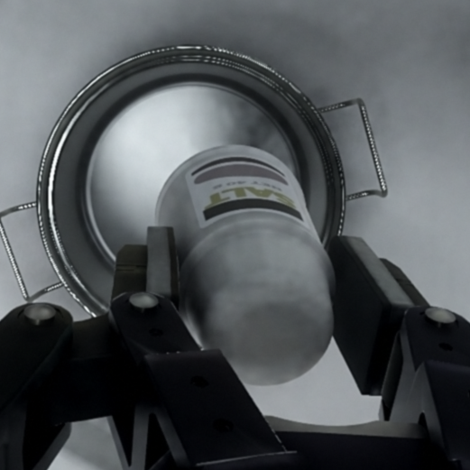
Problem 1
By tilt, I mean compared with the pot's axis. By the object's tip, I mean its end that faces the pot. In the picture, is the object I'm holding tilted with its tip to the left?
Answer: Yes
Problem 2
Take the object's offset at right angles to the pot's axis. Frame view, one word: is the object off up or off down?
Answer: down
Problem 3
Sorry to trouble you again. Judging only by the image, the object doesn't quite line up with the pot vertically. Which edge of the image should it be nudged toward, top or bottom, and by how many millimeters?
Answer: Top, 3 mm
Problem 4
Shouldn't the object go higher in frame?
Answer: Yes
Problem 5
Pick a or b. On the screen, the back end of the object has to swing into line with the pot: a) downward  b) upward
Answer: b
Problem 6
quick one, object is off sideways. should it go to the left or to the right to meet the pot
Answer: to the left
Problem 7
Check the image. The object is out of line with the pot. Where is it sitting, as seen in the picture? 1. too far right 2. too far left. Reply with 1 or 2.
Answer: 1
